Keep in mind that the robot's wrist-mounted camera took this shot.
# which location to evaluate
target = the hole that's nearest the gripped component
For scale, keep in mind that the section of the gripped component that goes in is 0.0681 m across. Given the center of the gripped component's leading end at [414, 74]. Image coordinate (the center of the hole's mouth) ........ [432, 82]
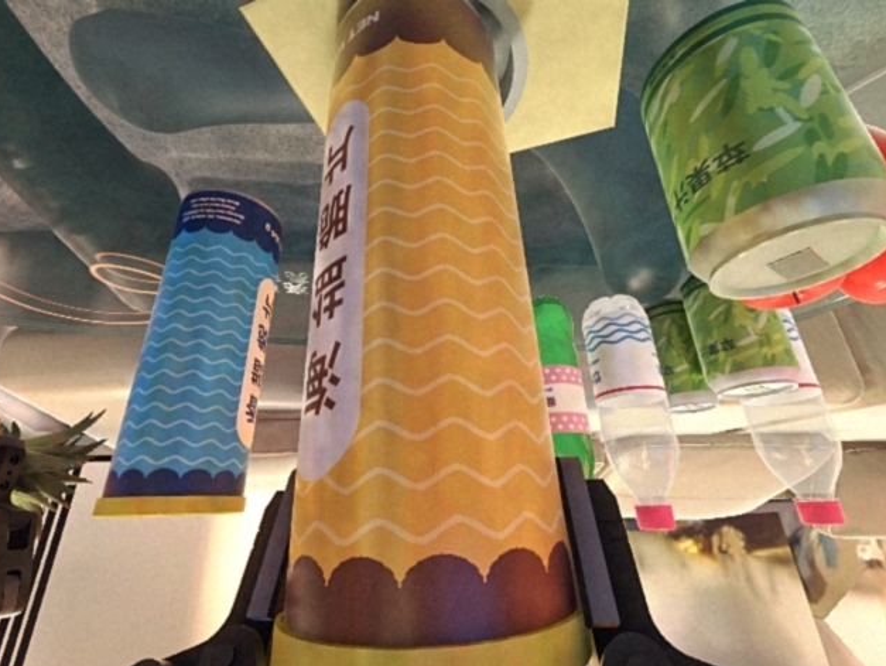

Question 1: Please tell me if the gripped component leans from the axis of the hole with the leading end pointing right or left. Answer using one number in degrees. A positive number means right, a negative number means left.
-1.1
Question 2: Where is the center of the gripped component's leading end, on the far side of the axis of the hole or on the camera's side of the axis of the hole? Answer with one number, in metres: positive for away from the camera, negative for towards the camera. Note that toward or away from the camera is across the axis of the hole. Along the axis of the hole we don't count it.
-0.005
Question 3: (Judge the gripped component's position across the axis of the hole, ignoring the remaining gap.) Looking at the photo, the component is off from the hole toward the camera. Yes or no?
Yes
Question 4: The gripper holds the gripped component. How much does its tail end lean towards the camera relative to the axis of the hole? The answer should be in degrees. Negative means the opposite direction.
+0.5
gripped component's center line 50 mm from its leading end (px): [417, 162]
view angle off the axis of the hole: 35.1°
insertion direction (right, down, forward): [-0.02, -0.93, 0.38]
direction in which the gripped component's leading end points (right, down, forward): [-0.04, -0.92, 0.39]
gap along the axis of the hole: 0.002 m
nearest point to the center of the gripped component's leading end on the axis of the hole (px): [432, 85]
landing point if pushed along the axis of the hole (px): [414, 70]
